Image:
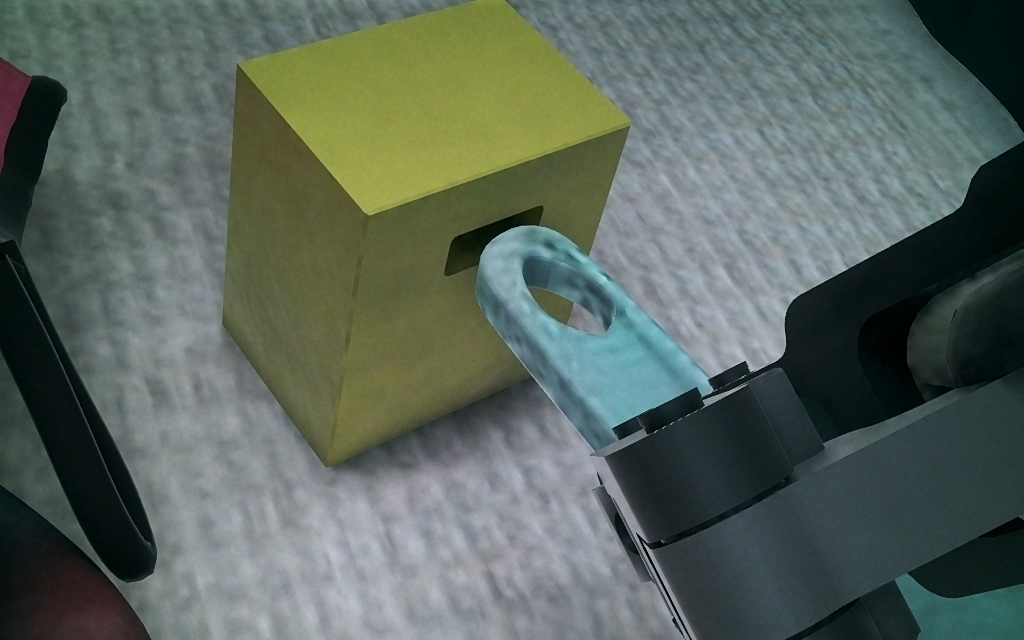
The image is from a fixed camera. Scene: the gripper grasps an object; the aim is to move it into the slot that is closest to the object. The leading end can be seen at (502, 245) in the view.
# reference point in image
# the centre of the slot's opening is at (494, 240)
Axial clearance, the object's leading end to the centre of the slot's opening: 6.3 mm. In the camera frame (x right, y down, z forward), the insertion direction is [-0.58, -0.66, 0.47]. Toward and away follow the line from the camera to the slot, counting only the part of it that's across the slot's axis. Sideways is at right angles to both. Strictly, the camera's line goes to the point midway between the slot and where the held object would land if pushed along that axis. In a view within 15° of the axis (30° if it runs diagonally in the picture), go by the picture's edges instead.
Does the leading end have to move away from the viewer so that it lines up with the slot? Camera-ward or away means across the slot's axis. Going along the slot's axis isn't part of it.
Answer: Yes

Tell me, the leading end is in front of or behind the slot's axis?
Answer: In front

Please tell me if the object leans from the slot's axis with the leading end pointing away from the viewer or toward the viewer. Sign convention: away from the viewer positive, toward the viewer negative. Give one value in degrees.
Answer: 1

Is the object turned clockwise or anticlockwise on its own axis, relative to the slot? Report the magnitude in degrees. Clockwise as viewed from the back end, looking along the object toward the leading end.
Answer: Anticlockwise, 3°

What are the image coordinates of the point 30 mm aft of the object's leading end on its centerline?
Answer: (609, 364)

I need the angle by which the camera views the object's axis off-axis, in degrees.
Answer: 58°

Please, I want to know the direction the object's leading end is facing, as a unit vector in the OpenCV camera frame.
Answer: [-0.58, -0.66, 0.49]

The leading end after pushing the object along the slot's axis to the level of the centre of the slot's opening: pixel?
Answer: (481, 222)
